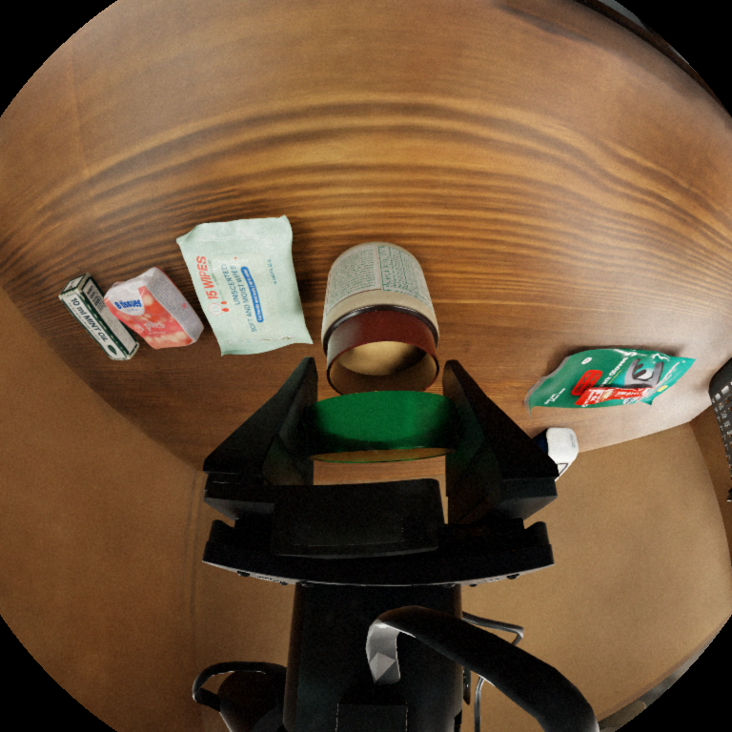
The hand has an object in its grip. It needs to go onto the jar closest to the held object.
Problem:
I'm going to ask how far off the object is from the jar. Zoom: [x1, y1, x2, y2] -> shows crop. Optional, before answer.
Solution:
[210, 280, 470, 540]
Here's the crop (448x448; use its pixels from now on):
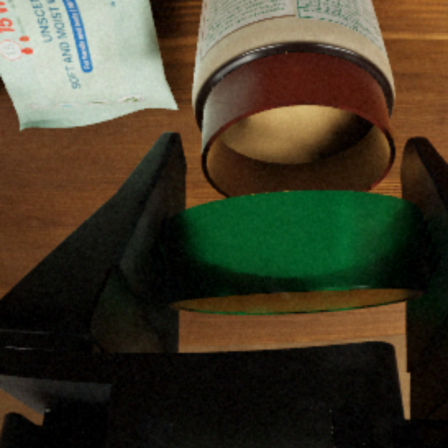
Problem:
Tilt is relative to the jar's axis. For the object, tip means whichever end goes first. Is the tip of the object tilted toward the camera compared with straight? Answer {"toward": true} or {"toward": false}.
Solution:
{"toward": true}
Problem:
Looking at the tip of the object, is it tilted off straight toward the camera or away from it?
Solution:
Toward
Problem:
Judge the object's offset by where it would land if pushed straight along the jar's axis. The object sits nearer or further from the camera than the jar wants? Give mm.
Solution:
Nearer, 9 mm.
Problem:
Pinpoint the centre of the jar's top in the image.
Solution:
x=299, y=165
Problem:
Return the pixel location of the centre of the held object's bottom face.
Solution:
x=294, y=227
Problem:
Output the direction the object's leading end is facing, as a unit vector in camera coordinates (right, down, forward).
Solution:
[-0.03, -0.93, 0.38]
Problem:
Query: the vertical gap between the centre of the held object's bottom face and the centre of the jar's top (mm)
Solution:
25
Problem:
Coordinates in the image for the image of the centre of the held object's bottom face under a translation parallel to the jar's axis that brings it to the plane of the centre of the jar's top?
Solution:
x=289, y=149
